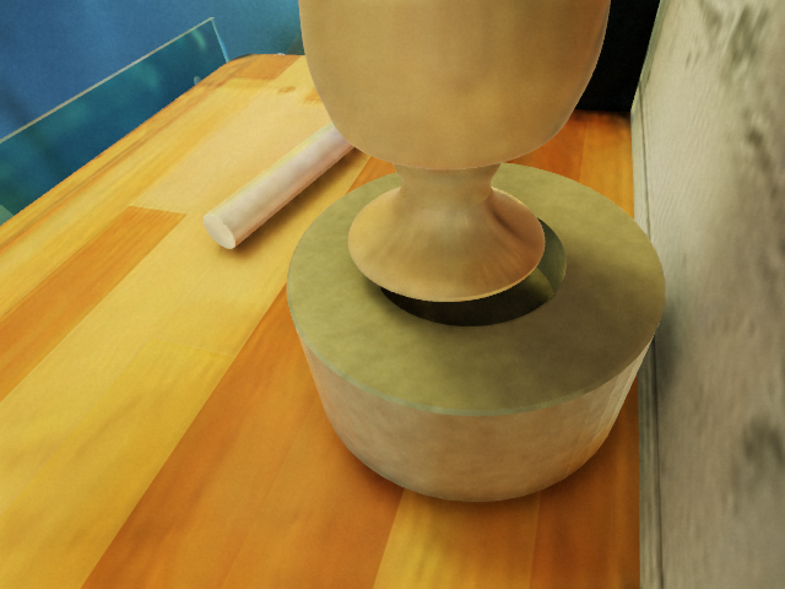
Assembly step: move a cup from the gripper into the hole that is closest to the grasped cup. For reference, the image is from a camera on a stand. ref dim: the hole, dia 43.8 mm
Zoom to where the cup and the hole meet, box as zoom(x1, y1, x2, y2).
zoom(220, 0, 690, 470)
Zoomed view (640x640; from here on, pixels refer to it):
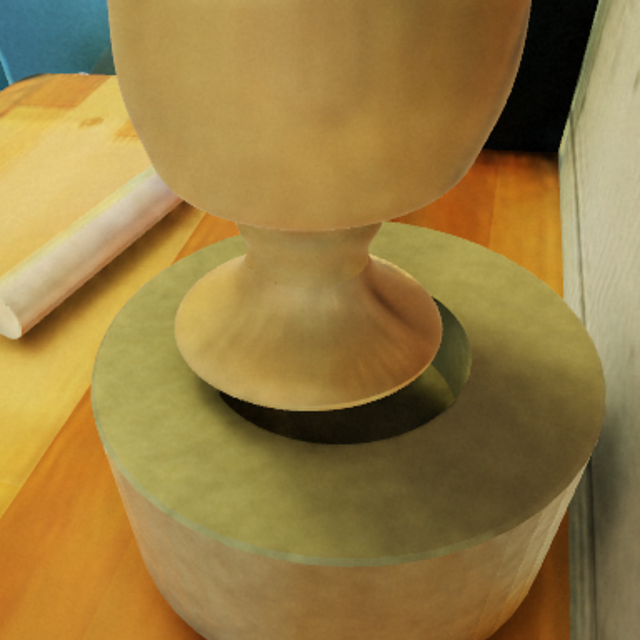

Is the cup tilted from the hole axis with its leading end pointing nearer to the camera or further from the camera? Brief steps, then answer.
If it were straight, the cup would be seen about 51° from end-on
It's seen about 54° from end-on
Its rear end leans 54 - 51 = 3° further from the camera, so its leading end points nearer to the camera
Answer: Nearer

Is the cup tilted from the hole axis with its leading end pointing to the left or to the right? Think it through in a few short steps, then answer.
Leading end at (305, 329)
30 mm back along its center line: (309, 148)
If it were straight, that would be at (302, 154)
The difference has a component of 7.0 px to the right
At about 7.49 px/mm, that's 7.0 / 7.49 = 0.9 mm
Its rear end leans asin(0.9 / 30) = 2° that way, so its leading end points to the left
Answer: Left
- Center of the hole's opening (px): (334, 345)
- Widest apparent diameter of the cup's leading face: 261 px
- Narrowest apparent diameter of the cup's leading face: 155 px
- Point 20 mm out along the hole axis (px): (337, 242)
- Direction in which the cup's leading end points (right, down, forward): [0.05, 0.74, 0.67]
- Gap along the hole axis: 3.7 mm
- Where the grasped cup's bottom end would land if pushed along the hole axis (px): (305, 346)
